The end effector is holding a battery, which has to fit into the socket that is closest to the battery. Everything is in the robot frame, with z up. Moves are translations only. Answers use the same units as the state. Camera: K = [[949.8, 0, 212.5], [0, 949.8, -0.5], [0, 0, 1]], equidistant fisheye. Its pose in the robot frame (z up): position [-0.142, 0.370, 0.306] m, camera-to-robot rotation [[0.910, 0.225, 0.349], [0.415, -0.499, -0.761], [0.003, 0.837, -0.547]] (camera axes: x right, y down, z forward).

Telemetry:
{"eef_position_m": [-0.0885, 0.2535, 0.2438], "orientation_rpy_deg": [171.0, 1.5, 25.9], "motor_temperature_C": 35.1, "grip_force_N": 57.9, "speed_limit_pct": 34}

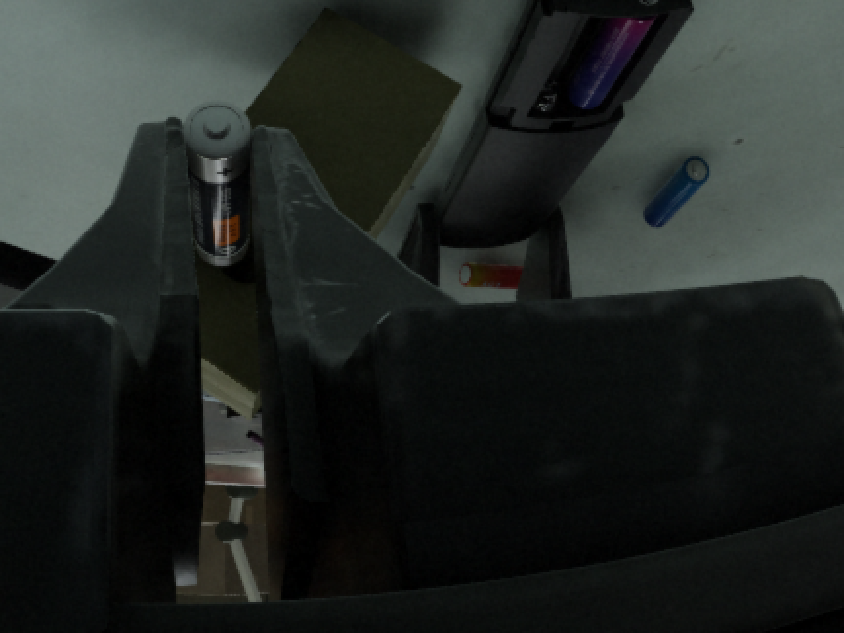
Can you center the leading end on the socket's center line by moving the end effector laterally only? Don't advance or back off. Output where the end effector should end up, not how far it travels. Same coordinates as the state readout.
[-0.0840, 0.2556, 0.2436]
